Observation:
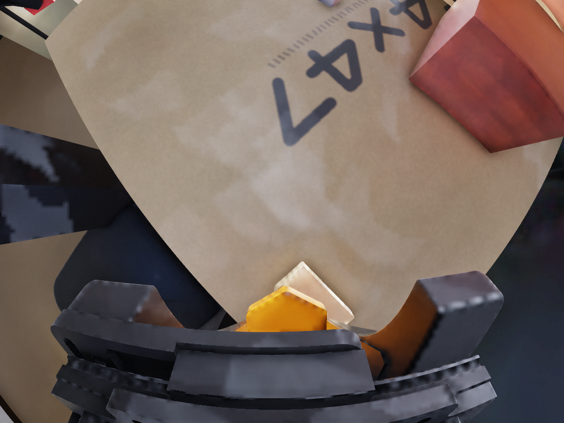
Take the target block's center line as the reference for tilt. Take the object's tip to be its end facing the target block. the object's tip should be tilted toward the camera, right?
yes

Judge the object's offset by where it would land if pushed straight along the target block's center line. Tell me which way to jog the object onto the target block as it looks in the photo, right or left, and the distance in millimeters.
Right, 21.4 millimeters

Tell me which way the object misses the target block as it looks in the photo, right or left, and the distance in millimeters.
Left, 21.4 millimeters
